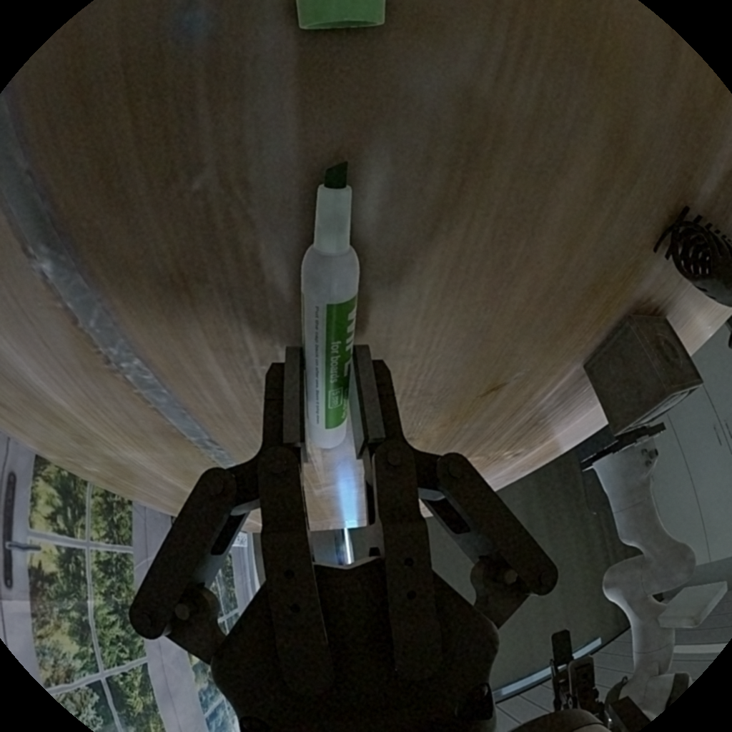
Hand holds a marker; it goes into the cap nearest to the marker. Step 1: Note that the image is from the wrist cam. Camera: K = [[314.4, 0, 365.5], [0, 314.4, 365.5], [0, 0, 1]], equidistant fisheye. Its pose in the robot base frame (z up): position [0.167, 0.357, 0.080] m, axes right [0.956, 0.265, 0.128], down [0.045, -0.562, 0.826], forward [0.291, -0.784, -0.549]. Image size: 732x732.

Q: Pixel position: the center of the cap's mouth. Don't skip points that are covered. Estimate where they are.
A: (341, 24)
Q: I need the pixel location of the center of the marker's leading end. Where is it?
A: (340, 160)
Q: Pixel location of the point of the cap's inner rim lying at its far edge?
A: (341, 27)
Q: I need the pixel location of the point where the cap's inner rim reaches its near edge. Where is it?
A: (342, 20)
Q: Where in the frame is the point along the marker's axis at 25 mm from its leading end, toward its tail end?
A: (334, 252)
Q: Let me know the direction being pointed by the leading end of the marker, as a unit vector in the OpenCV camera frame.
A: [0.10, -0.67, -0.74]
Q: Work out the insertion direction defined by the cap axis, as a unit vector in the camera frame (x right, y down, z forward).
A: [-0.02, -0.56, -0.83]
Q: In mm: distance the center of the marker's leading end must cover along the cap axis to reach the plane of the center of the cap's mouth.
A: 32.2 mm
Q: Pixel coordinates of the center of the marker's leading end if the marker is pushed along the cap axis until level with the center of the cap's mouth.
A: (332, 25)
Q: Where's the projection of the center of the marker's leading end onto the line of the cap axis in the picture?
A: (348, 163)
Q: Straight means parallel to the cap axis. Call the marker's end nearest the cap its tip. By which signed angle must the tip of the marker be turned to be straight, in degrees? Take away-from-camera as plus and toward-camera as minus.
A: -7.7°
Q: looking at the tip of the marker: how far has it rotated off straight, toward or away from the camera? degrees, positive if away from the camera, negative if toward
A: +7.7°
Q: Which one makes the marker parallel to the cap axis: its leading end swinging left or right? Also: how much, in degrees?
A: 7.6 degrees left
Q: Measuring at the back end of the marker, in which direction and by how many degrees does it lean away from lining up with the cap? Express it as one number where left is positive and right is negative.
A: +7.6°
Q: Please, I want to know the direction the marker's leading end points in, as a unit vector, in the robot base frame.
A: [-0.15, 0.98, -0.13]
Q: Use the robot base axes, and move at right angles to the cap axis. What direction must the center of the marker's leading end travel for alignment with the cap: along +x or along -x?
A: +x
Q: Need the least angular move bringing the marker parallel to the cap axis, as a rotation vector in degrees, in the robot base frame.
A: [7, 2, 8]
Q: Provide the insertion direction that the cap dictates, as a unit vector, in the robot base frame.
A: [-0.28, 0.96, 0.00]
